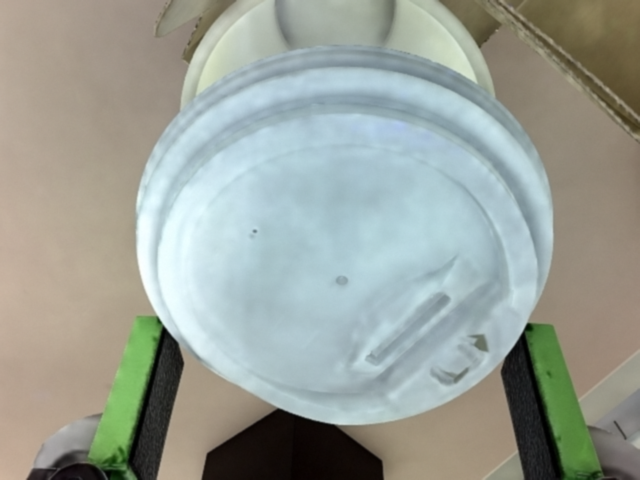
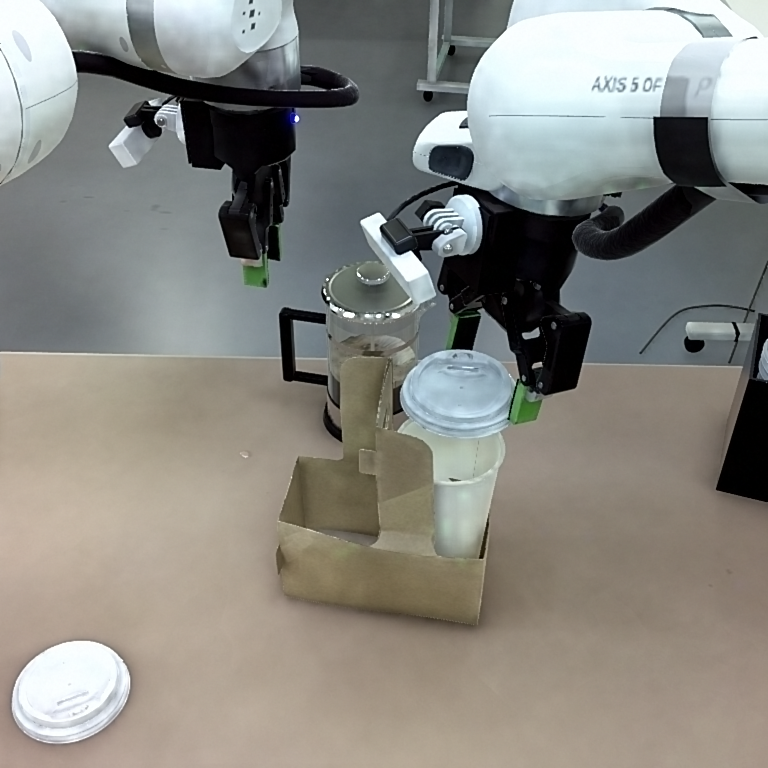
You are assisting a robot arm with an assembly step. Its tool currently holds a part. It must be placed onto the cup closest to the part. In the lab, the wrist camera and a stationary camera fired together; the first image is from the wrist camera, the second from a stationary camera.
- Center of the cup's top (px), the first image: (338, 139)
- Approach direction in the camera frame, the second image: [-0.01, 0.77, 0.63]
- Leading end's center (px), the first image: (341, 252)
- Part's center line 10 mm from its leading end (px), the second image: (461, 388)
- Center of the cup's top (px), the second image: (448, 443)
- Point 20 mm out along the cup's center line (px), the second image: (450, 425)
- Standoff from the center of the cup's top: 44.4 mm
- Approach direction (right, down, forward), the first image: [0.02, -0.56, 0.83]
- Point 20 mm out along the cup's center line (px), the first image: (339, 172)

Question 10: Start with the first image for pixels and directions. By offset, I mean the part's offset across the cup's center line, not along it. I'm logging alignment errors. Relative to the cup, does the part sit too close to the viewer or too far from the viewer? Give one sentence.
It sits too far from the viewer.

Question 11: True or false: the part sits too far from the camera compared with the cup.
True

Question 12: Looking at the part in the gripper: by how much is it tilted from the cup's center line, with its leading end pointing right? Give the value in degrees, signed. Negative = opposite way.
1
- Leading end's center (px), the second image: (460, 398)
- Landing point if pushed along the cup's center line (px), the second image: (457, 440)
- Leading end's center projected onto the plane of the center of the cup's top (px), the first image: (339, 163)
